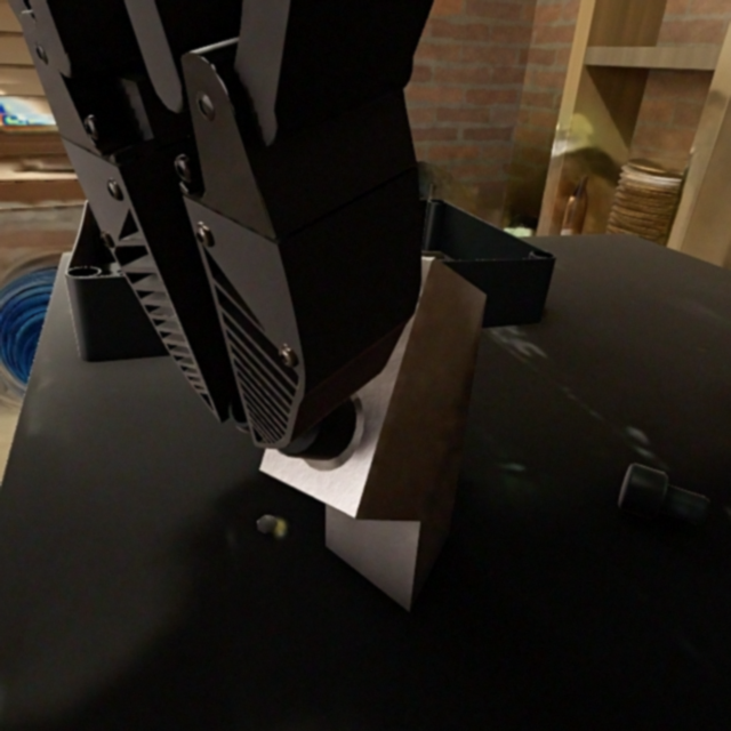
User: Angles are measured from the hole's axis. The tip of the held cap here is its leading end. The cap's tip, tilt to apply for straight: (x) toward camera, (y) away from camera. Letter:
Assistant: x
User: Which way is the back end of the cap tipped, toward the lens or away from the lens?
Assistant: Toward the lens
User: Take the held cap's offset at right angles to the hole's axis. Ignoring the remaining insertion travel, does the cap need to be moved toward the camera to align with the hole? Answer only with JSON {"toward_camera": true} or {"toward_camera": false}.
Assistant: {"toward_camera": false}
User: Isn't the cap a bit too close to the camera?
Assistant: Yes
